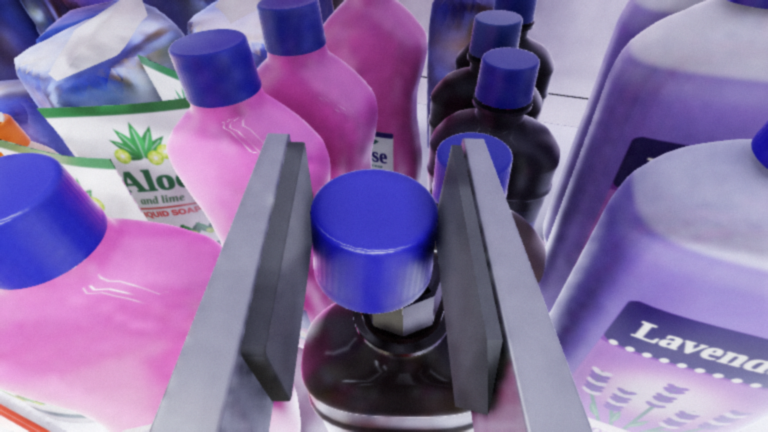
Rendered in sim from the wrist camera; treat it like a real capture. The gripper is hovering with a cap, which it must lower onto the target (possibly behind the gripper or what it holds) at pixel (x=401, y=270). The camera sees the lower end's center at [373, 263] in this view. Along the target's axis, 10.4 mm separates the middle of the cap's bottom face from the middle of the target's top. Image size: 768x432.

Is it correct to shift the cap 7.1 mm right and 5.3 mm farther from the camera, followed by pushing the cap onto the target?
No. Swing the cap's upper end 4.6 degrees left, pivoting on its lower end. Then make that move, and push it straight on.
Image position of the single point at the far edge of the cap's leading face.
[372, 222]
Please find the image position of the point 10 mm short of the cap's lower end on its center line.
[374, 234]
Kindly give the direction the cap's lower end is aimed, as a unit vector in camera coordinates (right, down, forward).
[-0.04, 0.73, 0.68]
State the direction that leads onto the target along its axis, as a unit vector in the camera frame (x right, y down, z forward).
[0.04, 0.71, 0.70]
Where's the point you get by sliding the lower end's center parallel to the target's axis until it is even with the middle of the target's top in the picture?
[375, 288]
